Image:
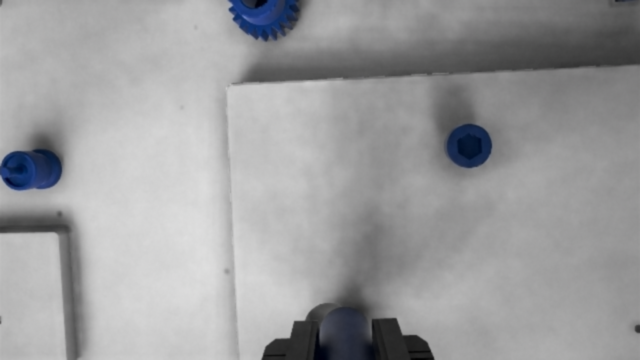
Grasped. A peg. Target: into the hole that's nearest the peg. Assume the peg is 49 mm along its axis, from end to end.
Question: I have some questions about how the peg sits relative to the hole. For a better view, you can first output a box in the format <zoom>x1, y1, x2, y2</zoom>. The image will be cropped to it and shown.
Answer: <zoom>270, 200, 430, 360</zoom>
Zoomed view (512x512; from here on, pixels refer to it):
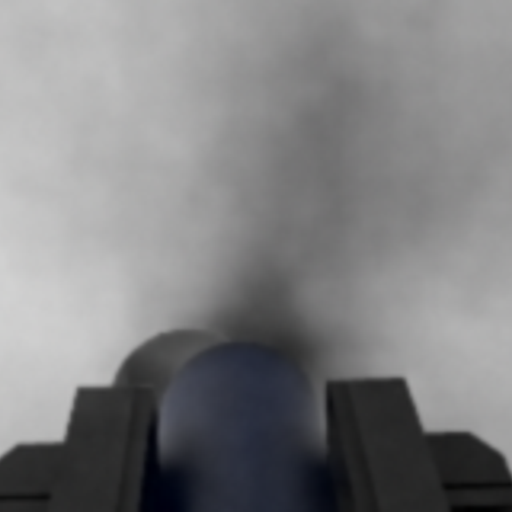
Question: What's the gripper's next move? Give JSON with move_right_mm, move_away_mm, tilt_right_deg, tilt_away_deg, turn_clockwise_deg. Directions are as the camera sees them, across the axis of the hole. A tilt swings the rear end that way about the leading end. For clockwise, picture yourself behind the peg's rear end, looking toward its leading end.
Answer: {"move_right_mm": -5.1, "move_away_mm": 1.5, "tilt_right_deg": -4, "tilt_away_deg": 3, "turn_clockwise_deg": 0}
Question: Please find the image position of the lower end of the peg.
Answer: (240, 419)
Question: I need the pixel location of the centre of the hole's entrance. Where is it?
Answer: (191, 410)
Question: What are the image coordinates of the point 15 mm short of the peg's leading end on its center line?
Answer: (243, 470)
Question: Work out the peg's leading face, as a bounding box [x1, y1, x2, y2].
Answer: [160, 340, 321, 499]
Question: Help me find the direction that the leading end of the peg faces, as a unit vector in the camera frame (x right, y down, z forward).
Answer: [0.03, -0.04, 1.00]
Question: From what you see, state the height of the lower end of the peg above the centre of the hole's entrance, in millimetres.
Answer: 3.3 mm
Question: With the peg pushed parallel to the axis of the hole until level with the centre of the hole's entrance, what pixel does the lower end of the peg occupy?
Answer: (242, 408)
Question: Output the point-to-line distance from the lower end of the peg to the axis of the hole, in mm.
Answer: 5.3 mm
